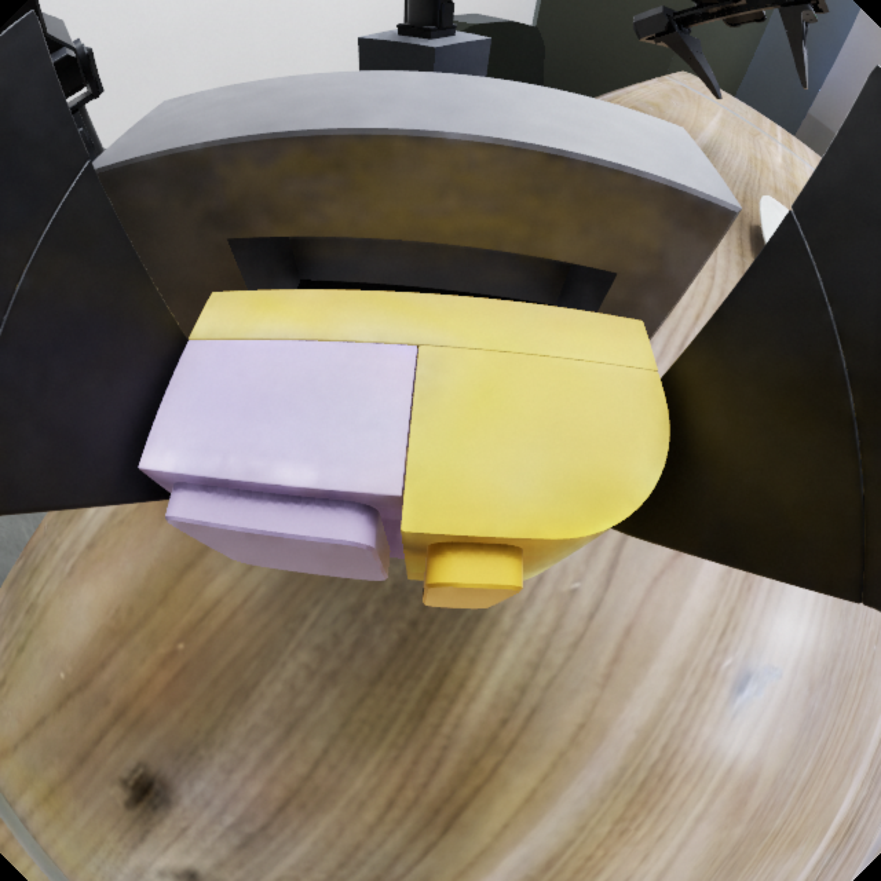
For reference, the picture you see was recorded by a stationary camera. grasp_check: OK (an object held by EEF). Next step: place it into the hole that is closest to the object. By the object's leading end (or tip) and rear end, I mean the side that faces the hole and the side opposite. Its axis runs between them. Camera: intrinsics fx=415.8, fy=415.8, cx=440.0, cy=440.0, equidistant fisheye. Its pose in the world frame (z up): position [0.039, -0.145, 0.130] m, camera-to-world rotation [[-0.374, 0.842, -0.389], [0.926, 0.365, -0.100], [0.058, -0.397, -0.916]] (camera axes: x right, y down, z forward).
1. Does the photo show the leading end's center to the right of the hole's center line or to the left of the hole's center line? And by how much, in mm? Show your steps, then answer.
Leading end at [422, 363], hole at [414, 310]
Gap along the axis ≈ 12.3 mm
Pushed straight in, it lands at [430, 308]
Its miss has a component of 15.3 px to the right
Scale that way ≈ 5.49 px/mm
Offset = 15.3 / 5.49 = 2.8 mm
Answer: right, 2.8 mm
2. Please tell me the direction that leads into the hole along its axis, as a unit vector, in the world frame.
[-0.96, -0.28, 0.00]
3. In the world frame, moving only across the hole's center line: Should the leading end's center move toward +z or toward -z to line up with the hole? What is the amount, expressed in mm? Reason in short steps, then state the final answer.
Move to the right ≈ -2.8 mm, along [-0.28, 0.96, -0.08]
Move away from the viewer ≈ 1.1 mm, along [0.02, -0.08, -1.00]
z: -2.8 × -0.08 + 1.1 × -1.0 = -0.9 mm
Answer: -z, 0.9 mm
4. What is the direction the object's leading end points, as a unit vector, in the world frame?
[-0.94, -0.32, -0.07]
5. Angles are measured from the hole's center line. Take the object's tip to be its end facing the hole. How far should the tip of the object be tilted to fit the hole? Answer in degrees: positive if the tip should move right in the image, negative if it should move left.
+2°
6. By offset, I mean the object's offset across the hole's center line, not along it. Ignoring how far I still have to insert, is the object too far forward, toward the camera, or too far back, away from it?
It's too far forward.
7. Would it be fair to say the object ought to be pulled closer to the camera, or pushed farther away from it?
pushed
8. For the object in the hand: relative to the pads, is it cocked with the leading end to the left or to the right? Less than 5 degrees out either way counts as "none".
none
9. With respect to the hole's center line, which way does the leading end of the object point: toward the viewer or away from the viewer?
away
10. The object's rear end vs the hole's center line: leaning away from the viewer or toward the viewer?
toward
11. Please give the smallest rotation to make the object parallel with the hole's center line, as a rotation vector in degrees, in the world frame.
[-1, 4, -2]
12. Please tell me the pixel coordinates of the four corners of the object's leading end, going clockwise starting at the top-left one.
[212, 291], [642, 319], [576, 425], [268, 403]
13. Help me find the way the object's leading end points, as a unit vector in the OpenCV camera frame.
[0.05, -0.88, 0.46]
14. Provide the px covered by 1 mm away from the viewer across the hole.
3.5
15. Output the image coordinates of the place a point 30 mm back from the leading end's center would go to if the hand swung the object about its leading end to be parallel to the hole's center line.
[397, 547]
